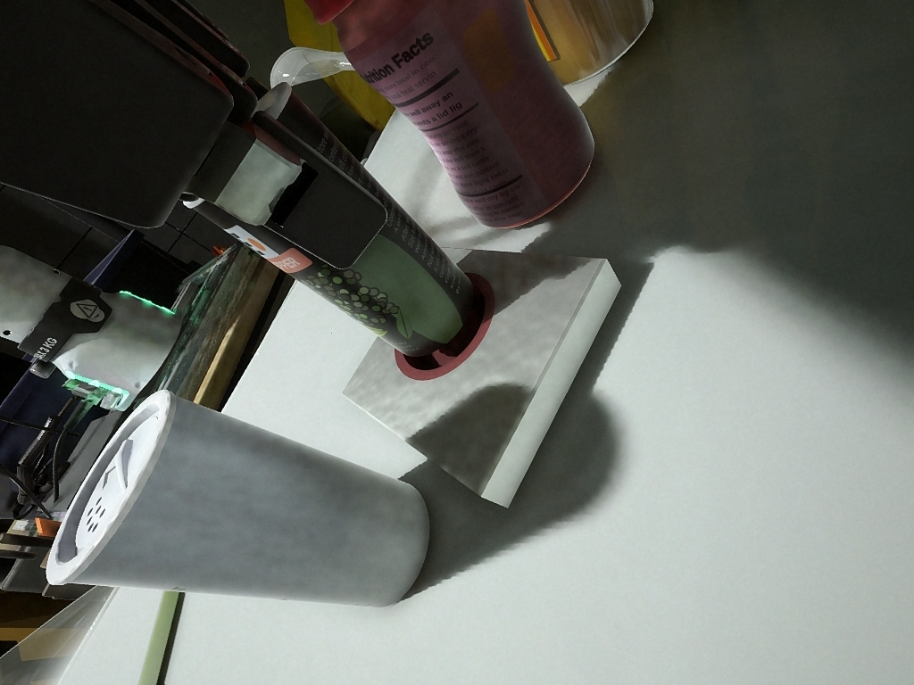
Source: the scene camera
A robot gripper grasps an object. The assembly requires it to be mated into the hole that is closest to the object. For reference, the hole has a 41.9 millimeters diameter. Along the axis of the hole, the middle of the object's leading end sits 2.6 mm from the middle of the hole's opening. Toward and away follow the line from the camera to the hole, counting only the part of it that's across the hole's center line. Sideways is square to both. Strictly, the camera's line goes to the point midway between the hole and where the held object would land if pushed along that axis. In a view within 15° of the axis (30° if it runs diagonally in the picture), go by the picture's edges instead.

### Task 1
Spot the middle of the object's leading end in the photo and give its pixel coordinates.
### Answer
(431, 312)
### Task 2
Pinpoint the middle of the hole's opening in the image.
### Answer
(441, 323)
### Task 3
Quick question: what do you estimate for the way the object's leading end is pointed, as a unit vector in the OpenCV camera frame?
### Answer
[0.56, 0.47, 0.68]
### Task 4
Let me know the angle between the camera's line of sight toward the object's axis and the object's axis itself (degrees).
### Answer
53
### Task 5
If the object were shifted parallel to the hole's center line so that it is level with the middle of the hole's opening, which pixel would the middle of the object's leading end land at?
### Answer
(435, 315)
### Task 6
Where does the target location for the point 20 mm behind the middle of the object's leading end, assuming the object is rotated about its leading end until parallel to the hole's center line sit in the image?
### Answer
(399, 284)
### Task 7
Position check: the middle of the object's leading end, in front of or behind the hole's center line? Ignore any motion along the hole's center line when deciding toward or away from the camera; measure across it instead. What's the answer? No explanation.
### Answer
behind
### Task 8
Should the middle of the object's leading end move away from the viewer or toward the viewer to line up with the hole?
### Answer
toward
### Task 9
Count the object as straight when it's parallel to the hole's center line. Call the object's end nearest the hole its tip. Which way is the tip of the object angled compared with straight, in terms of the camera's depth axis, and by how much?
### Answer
Away from the camera, 2°
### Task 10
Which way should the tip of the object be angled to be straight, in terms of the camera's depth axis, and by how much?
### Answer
Toward the camera, 2°
